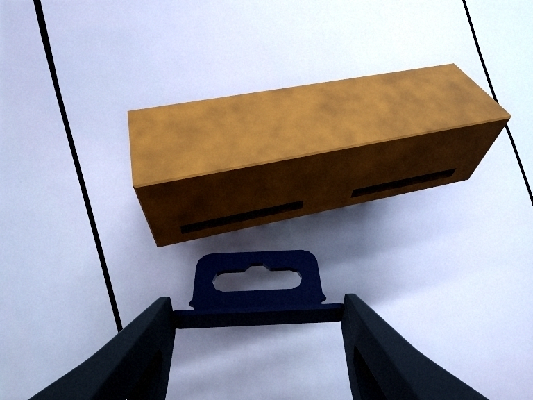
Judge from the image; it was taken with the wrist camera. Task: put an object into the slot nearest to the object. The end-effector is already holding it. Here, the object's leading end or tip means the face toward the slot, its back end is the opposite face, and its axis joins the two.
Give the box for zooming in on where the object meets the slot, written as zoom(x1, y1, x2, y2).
zoom(120, 130, 370, 380)
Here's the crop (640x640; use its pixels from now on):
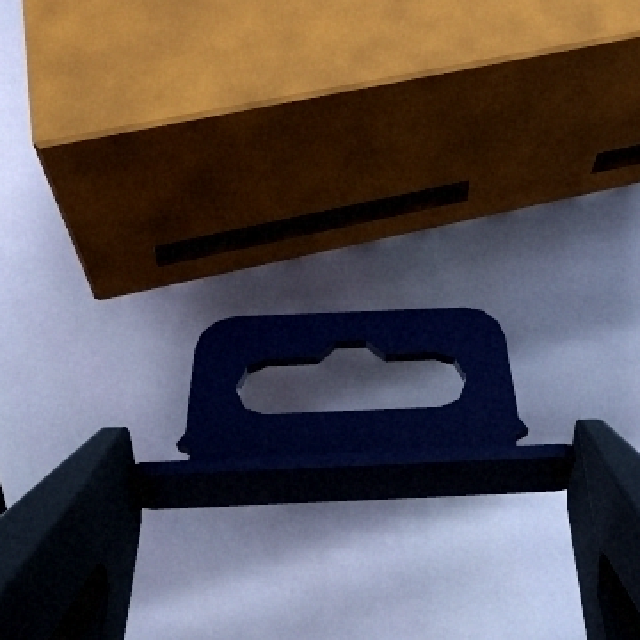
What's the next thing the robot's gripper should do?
Swing the object's back end 13° to the right and 7° away from the viewer, pivoting on its leading end. Move the object 7.7 mm toward the viewer. Then slide it straight in.
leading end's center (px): (349, 315)
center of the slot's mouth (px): (317, 222)
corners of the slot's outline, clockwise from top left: (152, 247), (470, 180), (466, 200), (158, 266)
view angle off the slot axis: 55°
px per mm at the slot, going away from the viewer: 4.2
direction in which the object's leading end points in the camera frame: [-0.04, -0.72, 0.69]
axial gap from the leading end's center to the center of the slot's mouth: 10.9 mm
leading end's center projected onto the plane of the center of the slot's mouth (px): (330, 251)
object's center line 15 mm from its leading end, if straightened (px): (380, 415)
